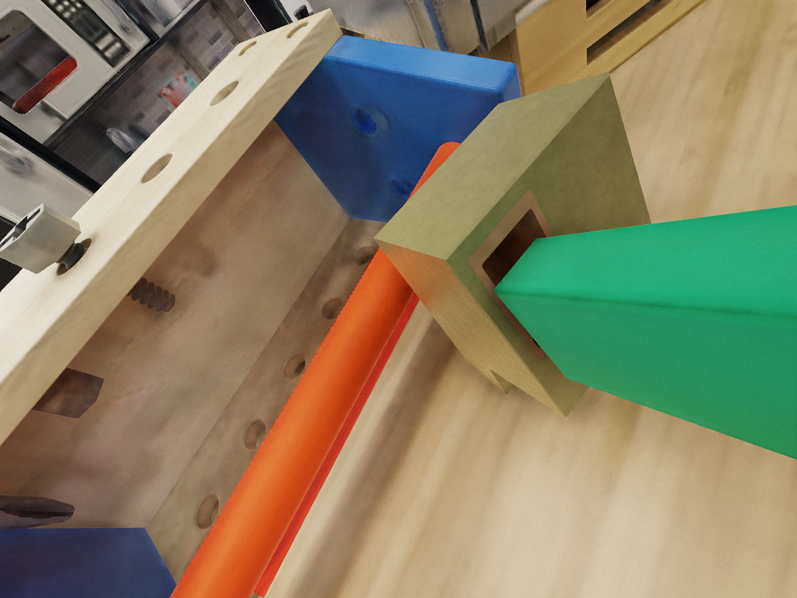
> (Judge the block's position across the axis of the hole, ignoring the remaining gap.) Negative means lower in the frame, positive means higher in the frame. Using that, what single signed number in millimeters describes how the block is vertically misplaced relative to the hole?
-4.4 mm
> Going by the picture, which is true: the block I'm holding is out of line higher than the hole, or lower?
lower
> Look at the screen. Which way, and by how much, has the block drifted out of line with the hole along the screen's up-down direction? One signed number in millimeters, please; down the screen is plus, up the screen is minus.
+4.4 mm
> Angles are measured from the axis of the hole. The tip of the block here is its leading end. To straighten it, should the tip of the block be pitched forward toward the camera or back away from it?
The tip should be pitched forward toward the camera.
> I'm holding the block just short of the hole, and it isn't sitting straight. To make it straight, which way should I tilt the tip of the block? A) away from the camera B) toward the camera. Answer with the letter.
B
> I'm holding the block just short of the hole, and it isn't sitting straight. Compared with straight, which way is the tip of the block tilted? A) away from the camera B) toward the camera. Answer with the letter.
A
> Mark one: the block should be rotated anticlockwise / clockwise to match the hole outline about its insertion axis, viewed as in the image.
anticlockwise
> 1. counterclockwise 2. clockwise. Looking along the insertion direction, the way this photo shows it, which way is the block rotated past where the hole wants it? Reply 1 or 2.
2
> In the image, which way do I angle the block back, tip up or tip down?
Tip up
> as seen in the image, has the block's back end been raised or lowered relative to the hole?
it's been raised.
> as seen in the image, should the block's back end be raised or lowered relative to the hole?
it should be lowered.
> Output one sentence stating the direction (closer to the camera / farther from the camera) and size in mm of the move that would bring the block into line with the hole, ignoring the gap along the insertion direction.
Move it 2.7 mm closer to the camera.
